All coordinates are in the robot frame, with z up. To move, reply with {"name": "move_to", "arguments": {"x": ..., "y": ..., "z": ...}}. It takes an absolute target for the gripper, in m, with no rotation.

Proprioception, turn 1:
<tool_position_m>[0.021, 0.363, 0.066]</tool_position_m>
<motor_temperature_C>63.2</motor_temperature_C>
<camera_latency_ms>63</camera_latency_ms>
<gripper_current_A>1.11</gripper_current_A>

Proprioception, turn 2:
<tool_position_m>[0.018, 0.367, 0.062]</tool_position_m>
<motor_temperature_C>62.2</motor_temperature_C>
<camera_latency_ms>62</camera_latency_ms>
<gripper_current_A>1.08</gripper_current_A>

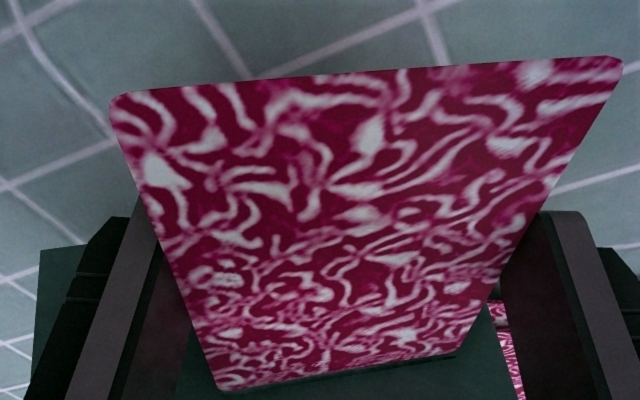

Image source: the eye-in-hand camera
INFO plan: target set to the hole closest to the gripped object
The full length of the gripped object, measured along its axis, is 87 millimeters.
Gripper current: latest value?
1.08 A
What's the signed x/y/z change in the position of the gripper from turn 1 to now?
[-0.003, 0.004, -0.004]
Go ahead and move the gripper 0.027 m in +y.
{"name": "move_to", "arguments": {"x": 0.018, "y": 0.394, "z": 0.062}}
